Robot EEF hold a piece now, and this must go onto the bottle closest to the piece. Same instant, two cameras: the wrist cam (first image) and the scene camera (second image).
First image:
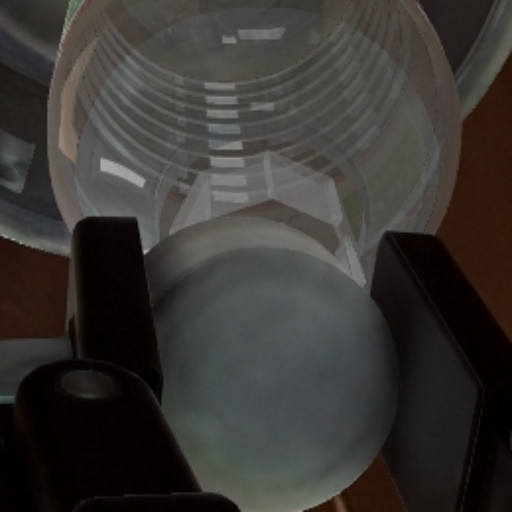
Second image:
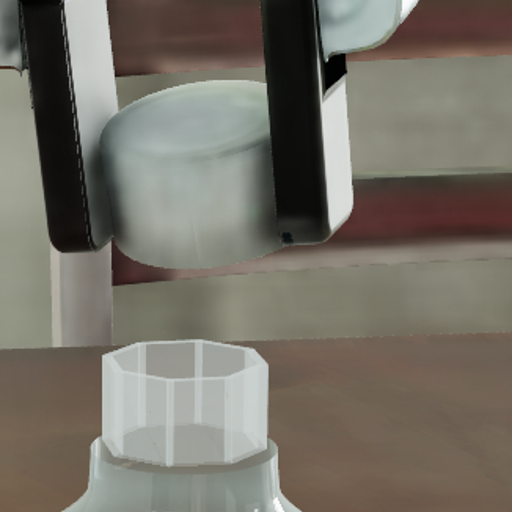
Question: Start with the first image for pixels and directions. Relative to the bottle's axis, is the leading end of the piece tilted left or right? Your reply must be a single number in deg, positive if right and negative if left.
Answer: -9
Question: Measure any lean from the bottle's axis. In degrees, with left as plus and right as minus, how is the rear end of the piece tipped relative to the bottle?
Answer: -9°
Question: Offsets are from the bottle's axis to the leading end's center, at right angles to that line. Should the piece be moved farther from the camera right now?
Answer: Yes
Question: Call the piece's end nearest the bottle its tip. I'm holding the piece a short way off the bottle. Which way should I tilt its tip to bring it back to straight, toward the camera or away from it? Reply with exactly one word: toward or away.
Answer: toward
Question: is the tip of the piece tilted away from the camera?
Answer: yes
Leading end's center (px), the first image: (235, 343)
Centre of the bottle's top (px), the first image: (266, 277)
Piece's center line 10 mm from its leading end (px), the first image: (251, 368)
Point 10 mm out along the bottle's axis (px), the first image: (271, 314)
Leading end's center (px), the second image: (216, 223)
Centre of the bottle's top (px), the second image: (184, 360)
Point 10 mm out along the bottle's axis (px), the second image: (185, 294)
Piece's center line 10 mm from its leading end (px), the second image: (205, 161)
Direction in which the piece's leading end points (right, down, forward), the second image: [0.17, 0.88, 0.44]
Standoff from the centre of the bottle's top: 21 mm
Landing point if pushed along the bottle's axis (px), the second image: (214, 365)
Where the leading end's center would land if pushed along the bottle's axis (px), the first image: (229, 262)
